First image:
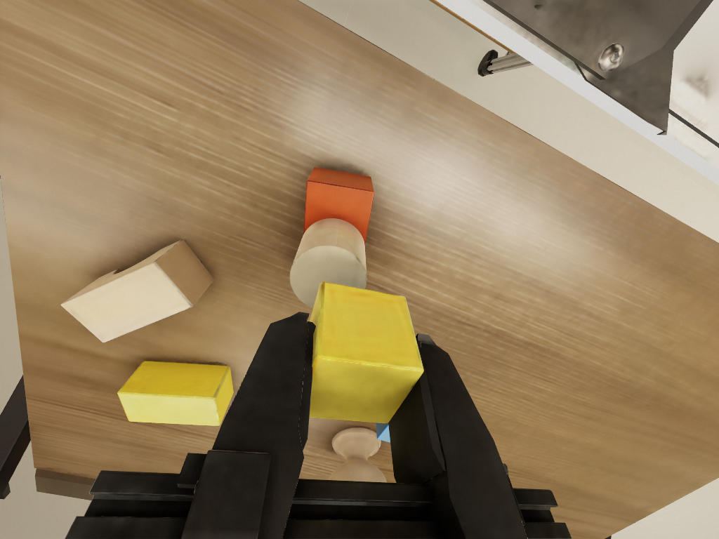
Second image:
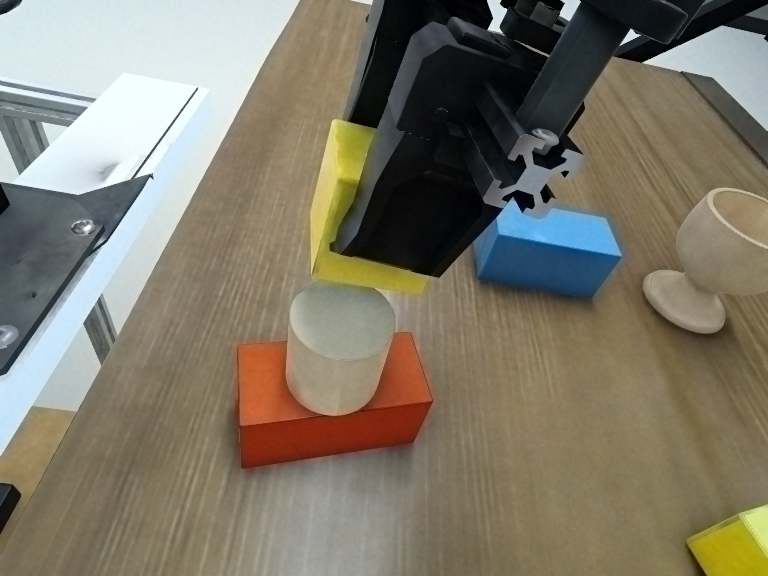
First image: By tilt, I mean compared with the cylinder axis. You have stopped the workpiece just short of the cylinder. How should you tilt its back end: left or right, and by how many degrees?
Left, 3°

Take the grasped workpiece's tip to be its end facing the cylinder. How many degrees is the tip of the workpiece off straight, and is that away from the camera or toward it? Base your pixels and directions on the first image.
8°, toward the camera

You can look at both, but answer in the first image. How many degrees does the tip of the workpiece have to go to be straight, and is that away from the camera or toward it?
8°, away from the camera

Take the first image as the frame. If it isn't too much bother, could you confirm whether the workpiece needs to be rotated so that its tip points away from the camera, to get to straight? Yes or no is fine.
Yes

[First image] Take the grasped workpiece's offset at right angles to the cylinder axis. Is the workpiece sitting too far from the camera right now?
Yes

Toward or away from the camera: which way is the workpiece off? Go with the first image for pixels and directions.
Away from the camera

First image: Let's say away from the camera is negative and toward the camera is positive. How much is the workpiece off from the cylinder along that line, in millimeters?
-6 mm

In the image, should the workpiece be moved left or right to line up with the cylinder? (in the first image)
Left

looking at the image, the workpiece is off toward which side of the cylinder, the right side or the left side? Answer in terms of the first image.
the right side
